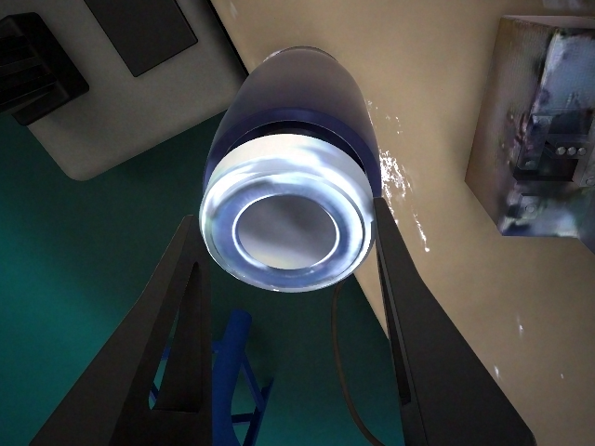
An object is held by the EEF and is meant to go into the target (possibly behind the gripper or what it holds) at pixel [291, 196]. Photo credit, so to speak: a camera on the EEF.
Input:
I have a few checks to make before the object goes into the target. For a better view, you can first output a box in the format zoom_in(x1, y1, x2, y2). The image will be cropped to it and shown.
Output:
zoom_in(130, 0, 440, 310)
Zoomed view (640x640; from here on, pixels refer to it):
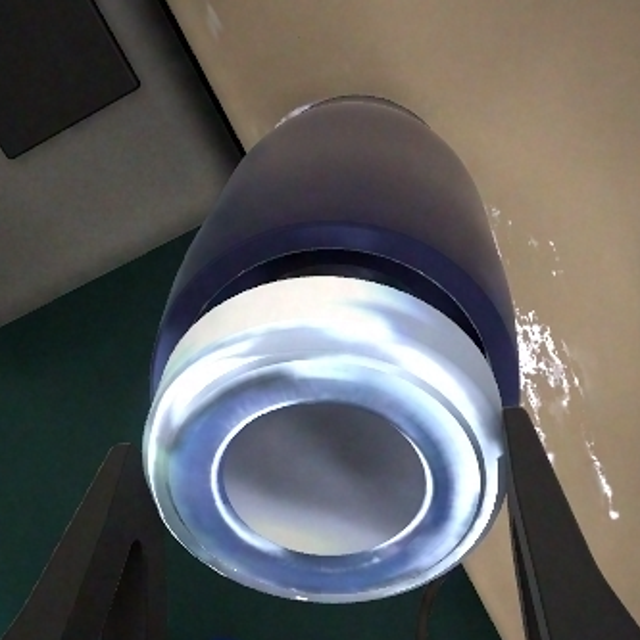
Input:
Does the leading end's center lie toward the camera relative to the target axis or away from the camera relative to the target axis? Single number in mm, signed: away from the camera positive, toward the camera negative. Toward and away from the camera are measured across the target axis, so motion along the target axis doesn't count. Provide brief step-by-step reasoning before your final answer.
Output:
Leading end at [329, 430], target at [334, 405]
Gap along the axis ≈ 17.7 mm
Pushed straight in, it lands at [334, 387]
Its miss has a component of 18.2 px toward the camera
Scale that way ≈ 4.65 px/mm
Offset = 18.2 / 4.65 = 3.9 mm
Answer: -3.9
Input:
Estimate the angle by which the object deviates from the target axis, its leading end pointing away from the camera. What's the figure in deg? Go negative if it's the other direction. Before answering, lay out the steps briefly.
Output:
Leading end at [329, 430]
10 mm back along its center line: [325, 467]
If it were straight, that would be at [326, 459]
The difference has a component of 8.7 px away from the camera
At about 5.2 px/mm, that's 8.7 / 5.2 = 1.7 mm
Its back end leans asin(1.7 / 10) = 10° that way, so its leading end points toward the camera
Answer: -10
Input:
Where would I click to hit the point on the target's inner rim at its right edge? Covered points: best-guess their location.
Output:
[493, 423]
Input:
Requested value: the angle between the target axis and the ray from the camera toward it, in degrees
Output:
27°
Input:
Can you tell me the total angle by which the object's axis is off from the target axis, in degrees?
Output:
10°
